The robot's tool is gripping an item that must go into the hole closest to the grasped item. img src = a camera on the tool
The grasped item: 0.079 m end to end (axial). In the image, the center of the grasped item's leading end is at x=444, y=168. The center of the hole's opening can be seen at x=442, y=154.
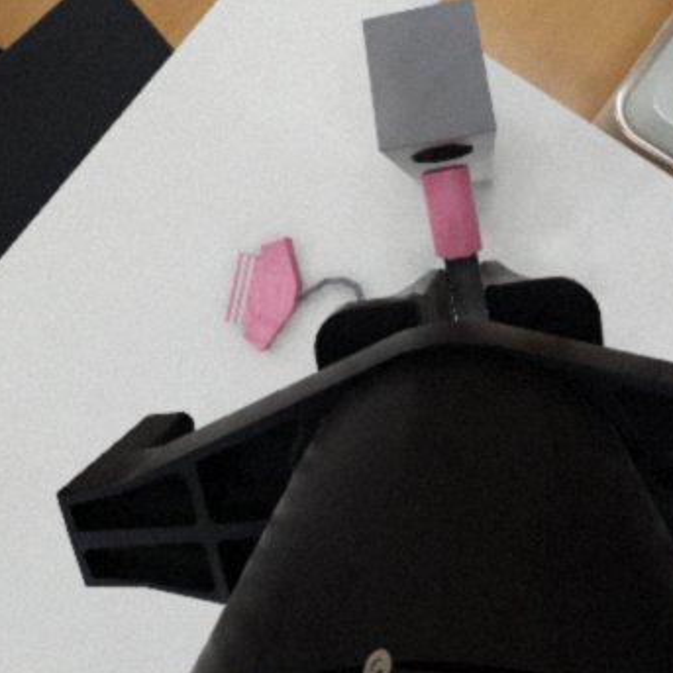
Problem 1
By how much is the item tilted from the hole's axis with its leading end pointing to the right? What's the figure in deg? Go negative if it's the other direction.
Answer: -1

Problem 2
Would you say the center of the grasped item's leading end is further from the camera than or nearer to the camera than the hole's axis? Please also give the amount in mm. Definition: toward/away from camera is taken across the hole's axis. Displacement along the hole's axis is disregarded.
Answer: Hard to tell from this view: probably between 5.0 mm nearer and 8.0 mm further. I'd look again from closer, or from another side.

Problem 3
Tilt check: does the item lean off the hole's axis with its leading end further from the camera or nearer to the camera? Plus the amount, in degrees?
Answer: nearer, 16°

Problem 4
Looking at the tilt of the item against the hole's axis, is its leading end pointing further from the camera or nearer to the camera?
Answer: nearer
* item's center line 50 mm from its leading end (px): x=466, y=286
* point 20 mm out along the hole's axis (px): x=450, y=205
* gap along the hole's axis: 4.5 mm
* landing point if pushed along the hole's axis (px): x=442, y=157
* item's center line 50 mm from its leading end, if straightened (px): x=465, y=296
